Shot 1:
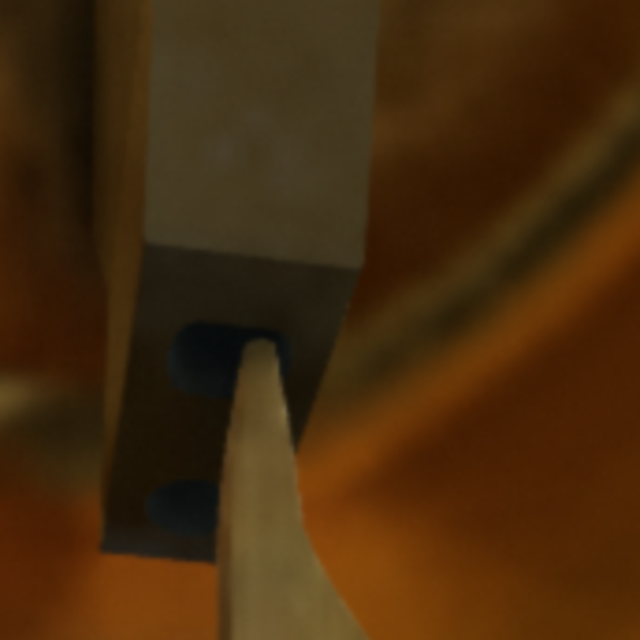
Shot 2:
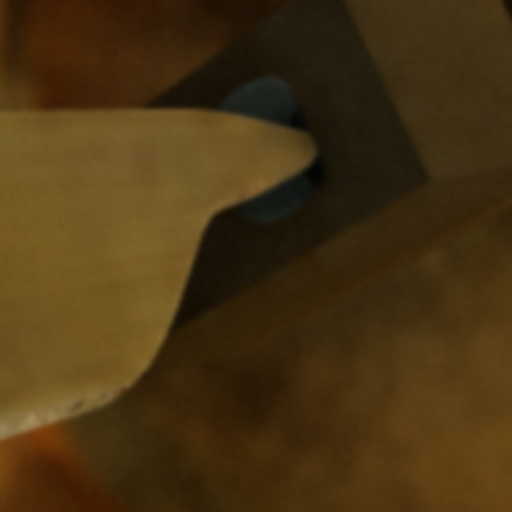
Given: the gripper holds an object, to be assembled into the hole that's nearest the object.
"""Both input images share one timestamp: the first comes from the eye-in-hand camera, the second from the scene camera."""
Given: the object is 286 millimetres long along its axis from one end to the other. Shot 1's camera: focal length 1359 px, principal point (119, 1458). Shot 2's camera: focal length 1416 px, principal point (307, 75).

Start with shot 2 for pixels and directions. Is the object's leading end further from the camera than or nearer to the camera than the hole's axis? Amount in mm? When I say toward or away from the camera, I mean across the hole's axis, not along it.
Nearer, 5 mm
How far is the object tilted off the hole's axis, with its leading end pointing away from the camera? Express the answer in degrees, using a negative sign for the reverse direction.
6
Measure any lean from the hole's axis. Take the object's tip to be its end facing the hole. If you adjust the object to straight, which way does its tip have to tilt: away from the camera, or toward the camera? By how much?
Toward the camera, 6 degrees
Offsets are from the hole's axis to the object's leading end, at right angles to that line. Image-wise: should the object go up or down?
Up
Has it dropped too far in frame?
Yes
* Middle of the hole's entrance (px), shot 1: (228, 362)
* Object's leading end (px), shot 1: (257, 352)
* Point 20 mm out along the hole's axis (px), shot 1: (219, 544)
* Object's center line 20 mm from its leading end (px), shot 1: (258, 529)
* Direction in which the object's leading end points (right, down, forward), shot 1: [-0.01, -1.00, -0.01]
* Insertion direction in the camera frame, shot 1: [0.05, -0.99, -0.10]
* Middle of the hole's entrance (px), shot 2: (264, 149)
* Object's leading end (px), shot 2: (296, 154)
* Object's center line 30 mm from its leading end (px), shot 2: (118, 173)
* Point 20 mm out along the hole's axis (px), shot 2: (135, 161)
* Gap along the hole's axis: 1 mm
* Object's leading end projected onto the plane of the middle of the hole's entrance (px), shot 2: (304, 153)
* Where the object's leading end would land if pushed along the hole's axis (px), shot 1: (258, 338)
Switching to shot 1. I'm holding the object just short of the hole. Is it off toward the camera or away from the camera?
It's off toward the camera.
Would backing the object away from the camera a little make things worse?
No
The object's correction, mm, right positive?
-3 mm
